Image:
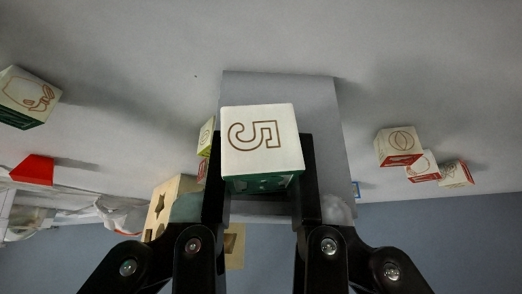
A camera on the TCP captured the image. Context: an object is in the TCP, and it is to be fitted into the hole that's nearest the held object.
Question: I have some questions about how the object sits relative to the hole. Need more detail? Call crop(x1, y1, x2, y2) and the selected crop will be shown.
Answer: crop(190, 90, 320, 220)
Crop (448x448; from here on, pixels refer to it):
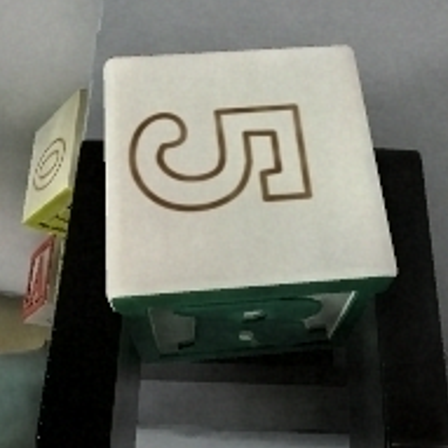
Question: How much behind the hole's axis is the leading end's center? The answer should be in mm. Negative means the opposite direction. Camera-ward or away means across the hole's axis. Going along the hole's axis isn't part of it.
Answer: -1.0
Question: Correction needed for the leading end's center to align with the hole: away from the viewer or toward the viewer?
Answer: Away
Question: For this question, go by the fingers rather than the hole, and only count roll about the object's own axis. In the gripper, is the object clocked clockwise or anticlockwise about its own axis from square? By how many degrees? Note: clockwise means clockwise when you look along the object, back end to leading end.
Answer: Anticlockwise, 7 degrees
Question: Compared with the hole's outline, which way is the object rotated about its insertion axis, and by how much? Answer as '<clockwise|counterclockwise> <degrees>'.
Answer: counterclockwise 7
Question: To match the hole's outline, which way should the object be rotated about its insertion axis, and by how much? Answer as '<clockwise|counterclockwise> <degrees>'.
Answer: clockwise 7
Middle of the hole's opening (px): (245, 264)
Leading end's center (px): (234, 256)
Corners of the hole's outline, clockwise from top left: (153, 173), (340, 181), (349, 367), (136, 360)
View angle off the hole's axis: 21 degrees
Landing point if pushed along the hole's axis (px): (233, 269)
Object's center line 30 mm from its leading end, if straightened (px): (244, 157)
